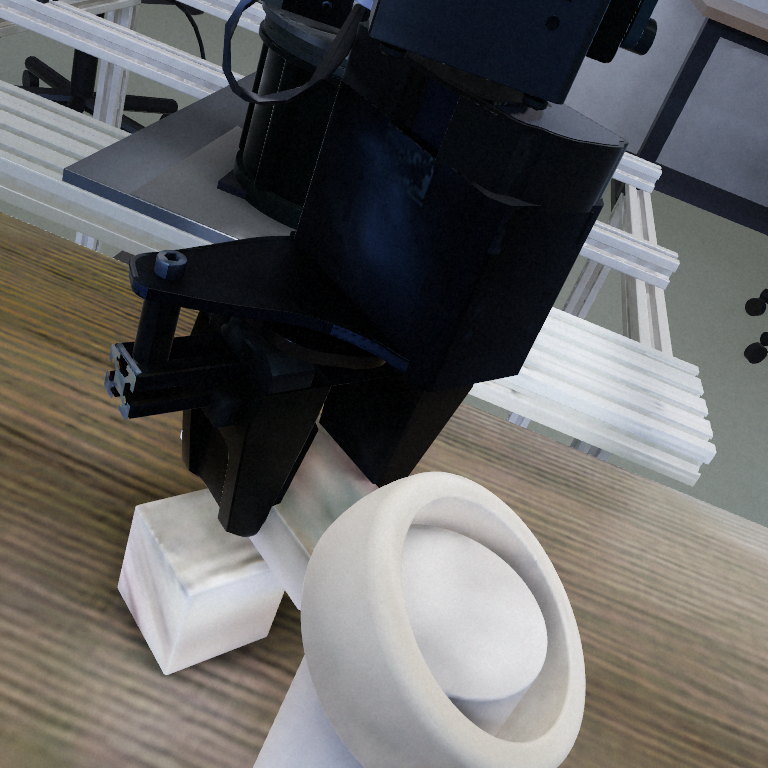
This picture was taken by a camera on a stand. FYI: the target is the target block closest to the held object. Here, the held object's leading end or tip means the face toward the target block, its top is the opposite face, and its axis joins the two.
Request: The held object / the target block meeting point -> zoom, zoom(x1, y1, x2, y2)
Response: zoom(30, 310, 470, 750)
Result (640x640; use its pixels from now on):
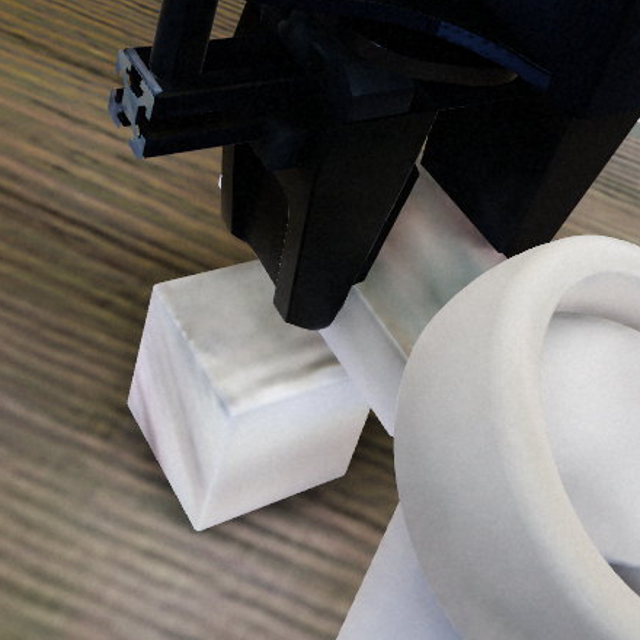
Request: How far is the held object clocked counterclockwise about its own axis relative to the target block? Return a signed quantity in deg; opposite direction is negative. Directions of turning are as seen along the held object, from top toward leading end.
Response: 0
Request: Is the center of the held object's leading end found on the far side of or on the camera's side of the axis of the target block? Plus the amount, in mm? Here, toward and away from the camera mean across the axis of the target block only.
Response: far side, 15.2 mm
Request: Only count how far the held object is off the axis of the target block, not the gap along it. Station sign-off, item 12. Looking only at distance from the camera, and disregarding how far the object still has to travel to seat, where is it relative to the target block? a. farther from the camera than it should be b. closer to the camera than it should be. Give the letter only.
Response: a
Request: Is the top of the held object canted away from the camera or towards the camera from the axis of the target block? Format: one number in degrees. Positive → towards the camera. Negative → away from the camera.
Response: 0
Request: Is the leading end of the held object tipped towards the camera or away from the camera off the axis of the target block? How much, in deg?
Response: 0 deg
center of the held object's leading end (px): x=370, y=283
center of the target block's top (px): x=272, y=322
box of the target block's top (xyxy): [149, 244, 393, 415]
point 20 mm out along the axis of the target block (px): x=300, y=229
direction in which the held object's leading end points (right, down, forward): [-0.32, 0.78, 0.53]
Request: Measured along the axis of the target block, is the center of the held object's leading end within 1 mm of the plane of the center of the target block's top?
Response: yes
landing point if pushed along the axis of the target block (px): x=369, y=284
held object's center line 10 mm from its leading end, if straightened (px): x=385, y=240
